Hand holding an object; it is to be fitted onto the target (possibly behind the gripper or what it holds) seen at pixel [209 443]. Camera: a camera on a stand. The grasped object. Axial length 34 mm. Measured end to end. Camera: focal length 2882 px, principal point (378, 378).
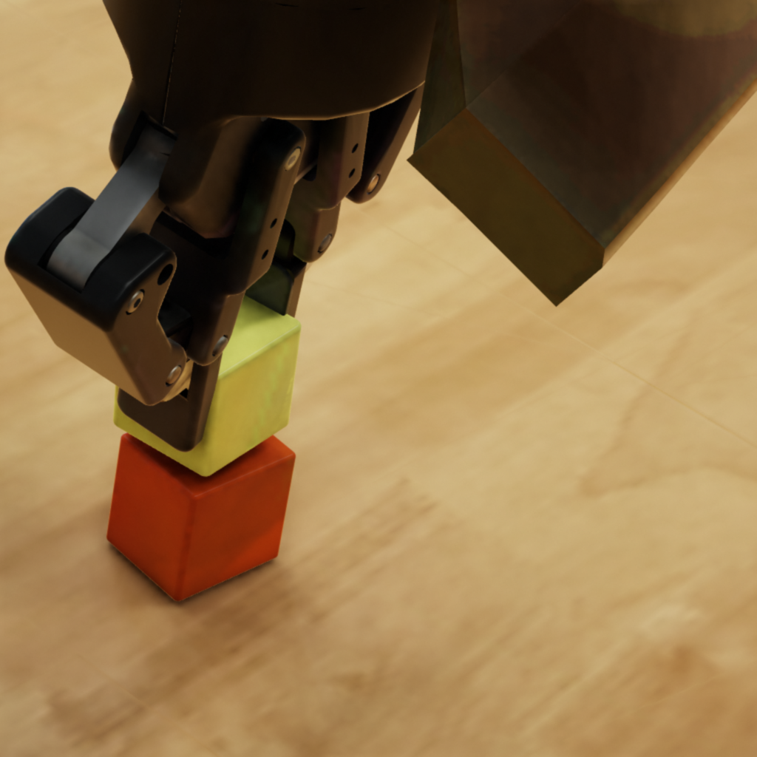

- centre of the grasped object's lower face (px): (201, 423)
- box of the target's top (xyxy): [118, 391, 299, 498]
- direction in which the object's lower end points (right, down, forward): [-0.11, 0.69, 0.72]
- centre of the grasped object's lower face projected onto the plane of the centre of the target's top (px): (198, 440)

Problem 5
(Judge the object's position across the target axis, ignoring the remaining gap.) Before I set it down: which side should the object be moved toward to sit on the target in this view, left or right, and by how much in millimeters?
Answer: Right, 3 millimeters

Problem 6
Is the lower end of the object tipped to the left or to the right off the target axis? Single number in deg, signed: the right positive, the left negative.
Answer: 3

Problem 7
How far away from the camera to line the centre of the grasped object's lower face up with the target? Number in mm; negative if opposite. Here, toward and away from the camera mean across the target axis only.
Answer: -1

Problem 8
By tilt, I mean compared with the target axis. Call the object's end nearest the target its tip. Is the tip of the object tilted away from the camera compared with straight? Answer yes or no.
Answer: yes

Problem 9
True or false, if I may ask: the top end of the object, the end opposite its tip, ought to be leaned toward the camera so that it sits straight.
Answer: False
